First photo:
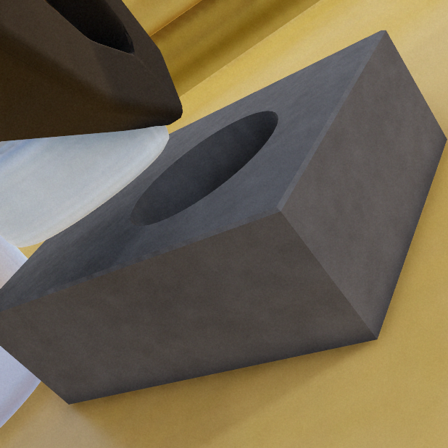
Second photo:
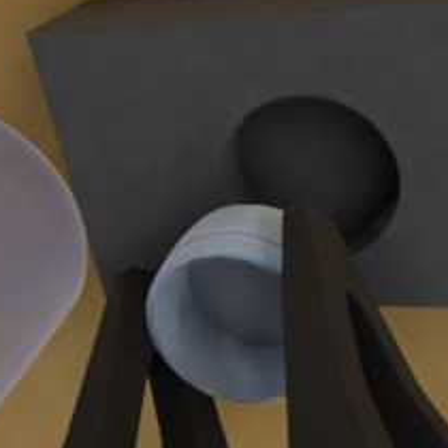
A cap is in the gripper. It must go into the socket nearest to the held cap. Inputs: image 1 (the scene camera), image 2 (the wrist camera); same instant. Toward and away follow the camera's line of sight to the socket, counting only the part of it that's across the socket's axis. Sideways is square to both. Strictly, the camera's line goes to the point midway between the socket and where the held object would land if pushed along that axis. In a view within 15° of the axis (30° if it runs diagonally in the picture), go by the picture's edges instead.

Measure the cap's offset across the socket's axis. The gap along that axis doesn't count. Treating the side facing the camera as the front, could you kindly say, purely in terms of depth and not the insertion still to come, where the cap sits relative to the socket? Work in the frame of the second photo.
Behind it
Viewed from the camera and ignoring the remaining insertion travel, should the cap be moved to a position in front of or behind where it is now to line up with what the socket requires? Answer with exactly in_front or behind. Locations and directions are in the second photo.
in_front
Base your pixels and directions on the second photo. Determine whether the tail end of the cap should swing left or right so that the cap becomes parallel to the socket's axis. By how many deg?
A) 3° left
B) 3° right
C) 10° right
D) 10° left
B
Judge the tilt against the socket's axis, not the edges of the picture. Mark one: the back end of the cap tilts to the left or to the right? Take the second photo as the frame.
left
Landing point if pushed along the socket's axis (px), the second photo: (272, 255)
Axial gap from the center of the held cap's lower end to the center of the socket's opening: 8.9 mm
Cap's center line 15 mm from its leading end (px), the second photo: (237, 320)
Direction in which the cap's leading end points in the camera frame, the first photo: [0.51, 0.74, 0.44]
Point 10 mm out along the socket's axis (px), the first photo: (169, 123)
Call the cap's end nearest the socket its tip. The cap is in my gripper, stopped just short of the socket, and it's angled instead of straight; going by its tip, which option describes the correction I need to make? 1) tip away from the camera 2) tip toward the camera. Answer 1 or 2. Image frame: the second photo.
2
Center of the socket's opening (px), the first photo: (203, 165)
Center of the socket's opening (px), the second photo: (308, 183)
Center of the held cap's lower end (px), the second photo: (261, 279)
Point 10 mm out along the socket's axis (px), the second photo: (297, 208)
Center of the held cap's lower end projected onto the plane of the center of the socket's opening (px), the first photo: (131, 229)
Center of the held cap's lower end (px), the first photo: (97, 191)
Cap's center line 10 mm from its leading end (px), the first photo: (57, 145)
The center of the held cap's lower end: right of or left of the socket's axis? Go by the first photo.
Left
